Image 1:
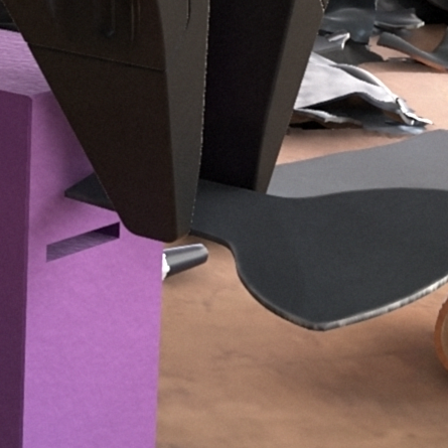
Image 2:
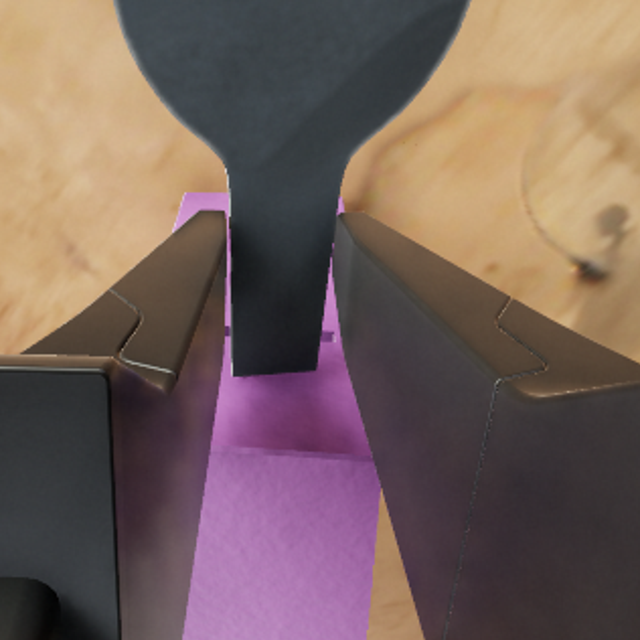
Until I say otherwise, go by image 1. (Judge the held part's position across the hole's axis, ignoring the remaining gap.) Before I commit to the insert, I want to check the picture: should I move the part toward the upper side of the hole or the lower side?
Move it toward the lower side in the picture.
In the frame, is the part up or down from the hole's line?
It's up from the line in the frame.
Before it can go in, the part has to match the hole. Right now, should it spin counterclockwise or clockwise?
clockwise
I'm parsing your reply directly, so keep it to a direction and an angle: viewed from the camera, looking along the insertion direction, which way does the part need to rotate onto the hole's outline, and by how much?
clockwise 13.0°
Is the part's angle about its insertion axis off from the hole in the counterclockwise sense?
Yes.
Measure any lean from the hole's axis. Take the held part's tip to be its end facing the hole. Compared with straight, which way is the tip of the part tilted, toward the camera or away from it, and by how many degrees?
Away from the camera, 1.6°
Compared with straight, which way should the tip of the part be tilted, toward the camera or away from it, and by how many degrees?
Toward the camera, 1.6°
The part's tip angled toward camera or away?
away
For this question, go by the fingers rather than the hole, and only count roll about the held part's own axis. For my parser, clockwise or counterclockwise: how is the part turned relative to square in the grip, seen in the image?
counterclockwise
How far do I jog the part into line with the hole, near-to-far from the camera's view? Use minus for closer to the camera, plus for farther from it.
+3.7 mm
